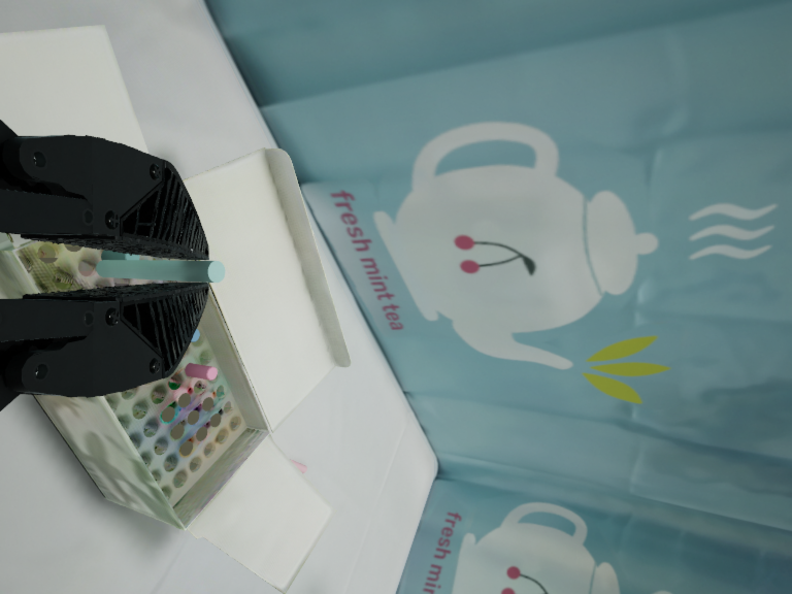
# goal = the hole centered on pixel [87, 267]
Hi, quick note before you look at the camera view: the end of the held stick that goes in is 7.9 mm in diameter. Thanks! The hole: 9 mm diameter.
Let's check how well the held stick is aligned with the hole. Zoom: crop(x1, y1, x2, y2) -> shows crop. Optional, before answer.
crop(20, 170, 190, 340)
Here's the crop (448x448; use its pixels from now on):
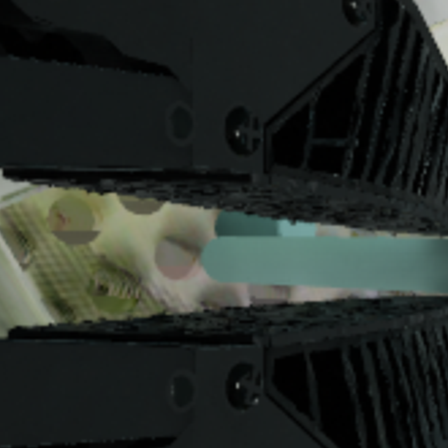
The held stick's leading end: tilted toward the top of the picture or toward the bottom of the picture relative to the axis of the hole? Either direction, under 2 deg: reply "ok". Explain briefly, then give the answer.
Leading end at [222, 259]
50 mm back along its center line: [422, 265]
If it were straight, that would be at [418, 265]
The difference has a component of 0.2 px toward the top of the picture
At about 6.51 px/mm, that's 0.2 / 6.51 = 0.0 mm
Its rear end leans asin(0.0 / 50) = 0° that way
Answer: ok
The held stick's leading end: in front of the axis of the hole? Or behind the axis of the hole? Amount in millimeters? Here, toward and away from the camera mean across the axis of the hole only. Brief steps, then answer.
Leading end at [222, 259], hole at [179, 257]
Gap along the axis ≈ 25.7 mm
Pushed straight in, it lands at [137, 256]
Its miss has a component of 41.4 px toward the viewer
Scale that way ≈ 5.7 px/mm
Offset = 41.4 / 5.7 = 7.3 mm
Answer: In front, 7.3 mm
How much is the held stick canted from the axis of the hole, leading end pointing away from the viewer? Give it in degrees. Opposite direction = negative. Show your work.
Leading end at [222, 259]
50 mm back along its center line: [422, 265]
If it were straight, that would be at [418, 265]
The difference has a component of 4.5 px away from the viewer
At about 5.63 px/mm, that's 4.5 / 5.63 = 0.8 mm
Its rear end leans asin(0.8 / 50) = 1° that way, so its leading end points toward the viewer
Answer: -1
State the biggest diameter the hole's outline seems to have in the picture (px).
49 px
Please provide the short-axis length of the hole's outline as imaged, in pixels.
47 px
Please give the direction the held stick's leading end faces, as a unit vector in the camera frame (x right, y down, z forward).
[-0.89, -0.04, 0.45]
